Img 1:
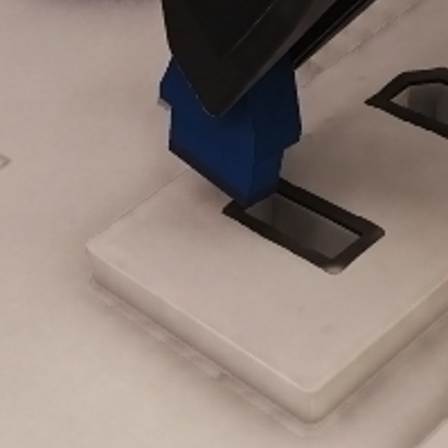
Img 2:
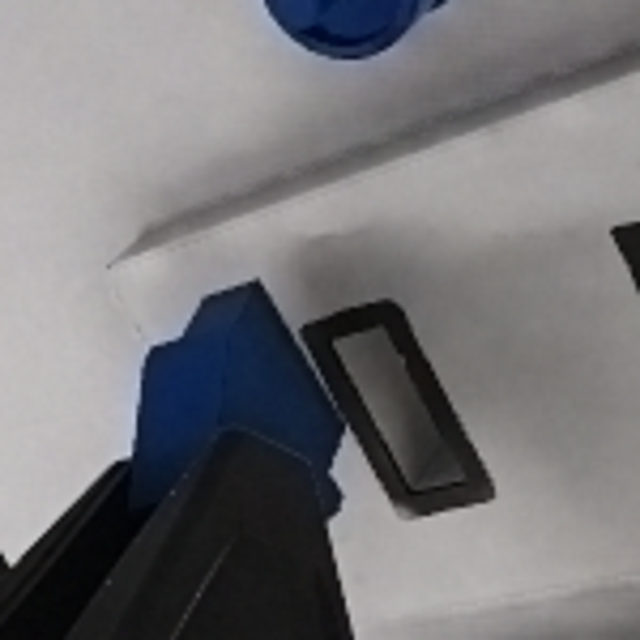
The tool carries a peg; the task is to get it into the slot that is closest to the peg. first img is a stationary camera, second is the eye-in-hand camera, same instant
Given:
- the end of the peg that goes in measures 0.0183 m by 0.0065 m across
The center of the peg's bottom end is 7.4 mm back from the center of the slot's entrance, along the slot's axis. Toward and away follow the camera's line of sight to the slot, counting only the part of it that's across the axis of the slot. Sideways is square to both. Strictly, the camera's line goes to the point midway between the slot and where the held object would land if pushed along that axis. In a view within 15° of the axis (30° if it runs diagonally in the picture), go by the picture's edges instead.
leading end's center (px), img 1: (221, 170)
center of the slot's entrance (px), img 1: (300, 221)
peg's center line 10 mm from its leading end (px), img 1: (228, 115)
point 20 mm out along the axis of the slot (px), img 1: (297, 111)
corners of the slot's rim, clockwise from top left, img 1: (239, 209), (271, 185), (365, 233), (332, 260)
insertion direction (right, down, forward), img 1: [0.18, 0.61, 0.78]
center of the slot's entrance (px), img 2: (398, 413)
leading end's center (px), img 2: (275, 363)
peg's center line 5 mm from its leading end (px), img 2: (262, 394)
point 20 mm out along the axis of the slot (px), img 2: (319, 529)
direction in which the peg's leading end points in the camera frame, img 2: [0.26, -0.51, 0.82]
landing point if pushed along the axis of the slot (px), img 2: (306, 326)
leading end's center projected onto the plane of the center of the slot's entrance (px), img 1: (225, 207)

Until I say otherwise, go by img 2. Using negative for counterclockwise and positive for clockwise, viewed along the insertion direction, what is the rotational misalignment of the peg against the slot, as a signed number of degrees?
+3°

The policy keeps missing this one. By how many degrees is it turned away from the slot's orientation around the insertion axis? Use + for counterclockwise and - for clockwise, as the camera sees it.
-3°

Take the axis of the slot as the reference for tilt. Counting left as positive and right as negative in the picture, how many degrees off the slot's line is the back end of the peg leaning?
-11°

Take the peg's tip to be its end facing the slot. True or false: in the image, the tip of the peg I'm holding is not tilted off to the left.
False

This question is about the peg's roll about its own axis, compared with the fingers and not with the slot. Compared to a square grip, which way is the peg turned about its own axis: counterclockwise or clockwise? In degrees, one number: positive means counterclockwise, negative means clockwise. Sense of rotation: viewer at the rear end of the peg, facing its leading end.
-2

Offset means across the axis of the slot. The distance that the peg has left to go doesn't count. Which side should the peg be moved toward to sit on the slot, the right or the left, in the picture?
right

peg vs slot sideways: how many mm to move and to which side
12.7 mm, right

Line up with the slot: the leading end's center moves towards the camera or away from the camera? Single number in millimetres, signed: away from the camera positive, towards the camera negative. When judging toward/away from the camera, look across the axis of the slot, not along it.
2.0

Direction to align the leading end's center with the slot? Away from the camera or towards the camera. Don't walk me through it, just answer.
away
